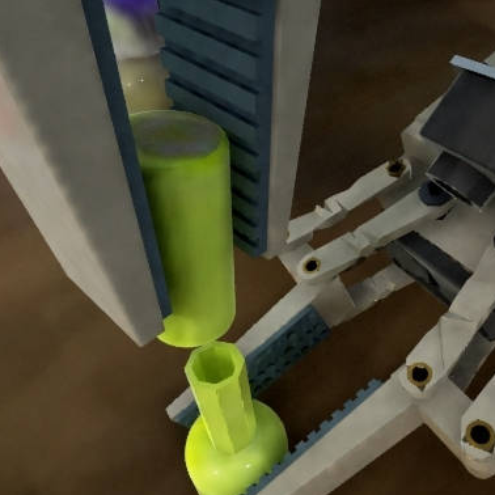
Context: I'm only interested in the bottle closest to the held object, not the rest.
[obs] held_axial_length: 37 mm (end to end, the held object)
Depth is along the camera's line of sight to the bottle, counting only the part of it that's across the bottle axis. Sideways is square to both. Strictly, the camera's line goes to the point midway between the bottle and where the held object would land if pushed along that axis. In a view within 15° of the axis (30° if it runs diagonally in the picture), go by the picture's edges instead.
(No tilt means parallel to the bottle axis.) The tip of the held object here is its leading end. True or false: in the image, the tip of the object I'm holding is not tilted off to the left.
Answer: False
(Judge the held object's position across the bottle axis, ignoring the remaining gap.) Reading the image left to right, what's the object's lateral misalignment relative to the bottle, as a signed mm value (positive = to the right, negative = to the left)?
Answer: -1.6 mm
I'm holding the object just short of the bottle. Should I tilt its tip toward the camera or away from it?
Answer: Toward the camera.
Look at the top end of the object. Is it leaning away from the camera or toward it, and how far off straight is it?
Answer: Toward the camera, 2 degrees
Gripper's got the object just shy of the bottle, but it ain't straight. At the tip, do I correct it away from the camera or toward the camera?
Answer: Toward
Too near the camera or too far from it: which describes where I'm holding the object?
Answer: Too far from it.
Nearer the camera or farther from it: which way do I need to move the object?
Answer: Nearer the camera.
